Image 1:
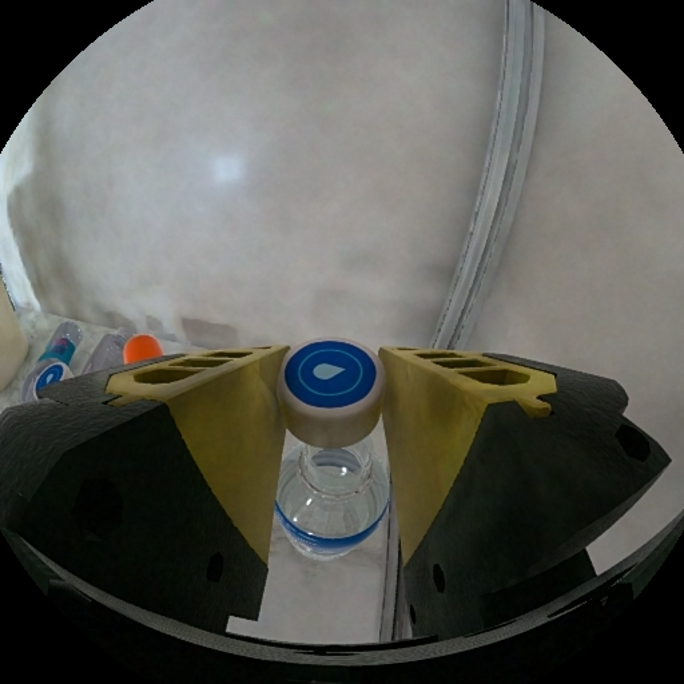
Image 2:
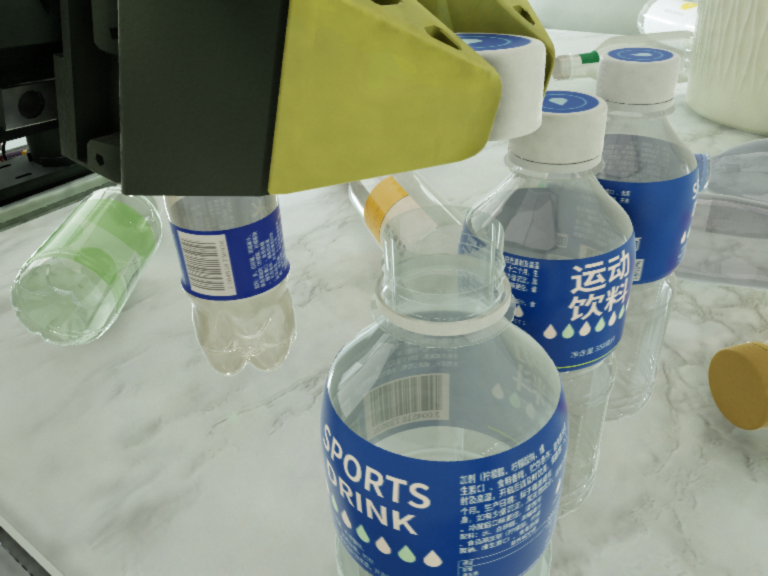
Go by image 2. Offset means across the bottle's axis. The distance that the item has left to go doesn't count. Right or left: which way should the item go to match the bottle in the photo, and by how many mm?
Left, 3.9 mm
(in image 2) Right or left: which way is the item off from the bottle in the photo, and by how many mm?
Right, 3.9 mm
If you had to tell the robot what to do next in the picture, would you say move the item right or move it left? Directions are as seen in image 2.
I'd say move it left.
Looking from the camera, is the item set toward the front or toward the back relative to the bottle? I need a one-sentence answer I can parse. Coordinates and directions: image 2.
It is set toward the back.
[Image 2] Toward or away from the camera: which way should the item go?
Toward the camera
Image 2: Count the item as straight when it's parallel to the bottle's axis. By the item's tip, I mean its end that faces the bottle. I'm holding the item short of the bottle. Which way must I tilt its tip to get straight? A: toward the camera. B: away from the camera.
B
